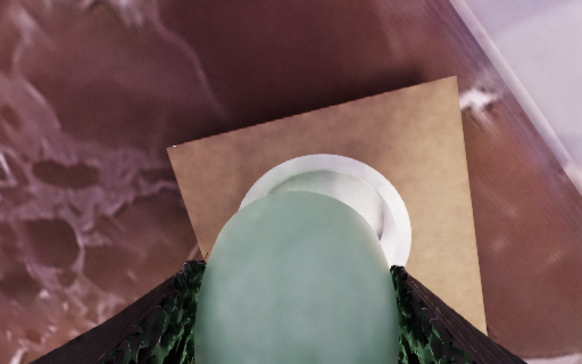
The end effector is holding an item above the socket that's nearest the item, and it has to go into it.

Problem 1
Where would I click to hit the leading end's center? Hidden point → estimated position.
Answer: (297, 272)

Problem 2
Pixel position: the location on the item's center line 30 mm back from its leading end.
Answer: (295, 340)

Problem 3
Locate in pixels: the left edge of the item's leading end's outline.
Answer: (212, 275)

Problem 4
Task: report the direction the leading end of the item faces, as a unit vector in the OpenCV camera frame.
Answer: [0.04, -0.30, 0.95]

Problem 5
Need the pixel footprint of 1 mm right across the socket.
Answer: 2.3

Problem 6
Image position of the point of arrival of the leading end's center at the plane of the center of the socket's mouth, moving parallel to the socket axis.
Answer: (298, 239)

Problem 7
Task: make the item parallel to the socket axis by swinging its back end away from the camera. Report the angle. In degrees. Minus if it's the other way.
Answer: -4

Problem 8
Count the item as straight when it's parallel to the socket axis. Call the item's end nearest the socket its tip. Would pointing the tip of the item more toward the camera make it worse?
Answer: Yes

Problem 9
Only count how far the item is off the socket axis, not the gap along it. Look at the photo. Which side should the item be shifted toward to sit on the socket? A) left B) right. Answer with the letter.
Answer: B

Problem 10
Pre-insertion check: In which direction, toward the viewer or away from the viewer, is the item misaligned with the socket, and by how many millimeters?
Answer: Toward the viewer, 1.6 mm

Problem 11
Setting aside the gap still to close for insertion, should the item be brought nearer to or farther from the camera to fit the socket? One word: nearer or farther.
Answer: farther
